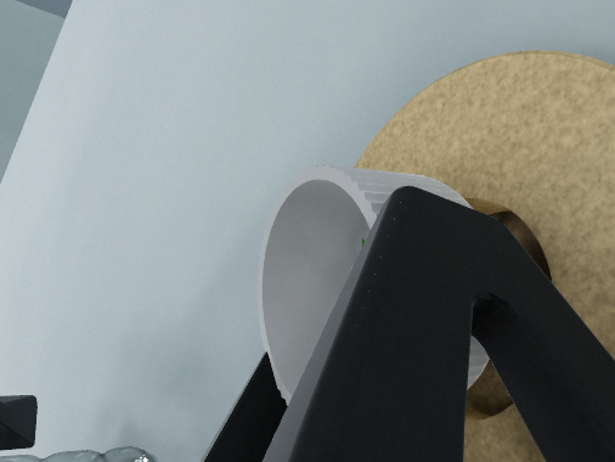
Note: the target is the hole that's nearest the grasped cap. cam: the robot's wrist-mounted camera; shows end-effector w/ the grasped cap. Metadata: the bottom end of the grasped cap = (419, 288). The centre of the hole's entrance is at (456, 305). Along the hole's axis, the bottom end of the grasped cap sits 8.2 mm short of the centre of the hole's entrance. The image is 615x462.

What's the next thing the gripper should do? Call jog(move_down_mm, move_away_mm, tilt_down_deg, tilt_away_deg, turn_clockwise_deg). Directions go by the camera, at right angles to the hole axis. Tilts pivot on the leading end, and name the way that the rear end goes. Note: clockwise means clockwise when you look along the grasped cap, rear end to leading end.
jog(1.6, 0.2, -9, -3, 0)
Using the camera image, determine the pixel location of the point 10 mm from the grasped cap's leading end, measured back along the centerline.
(360, 292)
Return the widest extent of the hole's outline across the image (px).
224
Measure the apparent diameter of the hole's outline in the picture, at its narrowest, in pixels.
169
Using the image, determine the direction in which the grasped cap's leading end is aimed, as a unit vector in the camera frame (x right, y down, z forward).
[0.80, 0.03, 0.60]
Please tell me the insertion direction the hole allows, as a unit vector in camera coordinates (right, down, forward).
[0.75, 0.19, 0.63]
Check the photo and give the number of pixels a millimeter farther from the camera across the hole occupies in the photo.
5.2
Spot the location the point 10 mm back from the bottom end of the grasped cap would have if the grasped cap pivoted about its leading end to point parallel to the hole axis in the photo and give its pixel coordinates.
(364, 280)
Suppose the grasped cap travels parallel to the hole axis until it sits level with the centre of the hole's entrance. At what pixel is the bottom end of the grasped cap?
(459, 294)
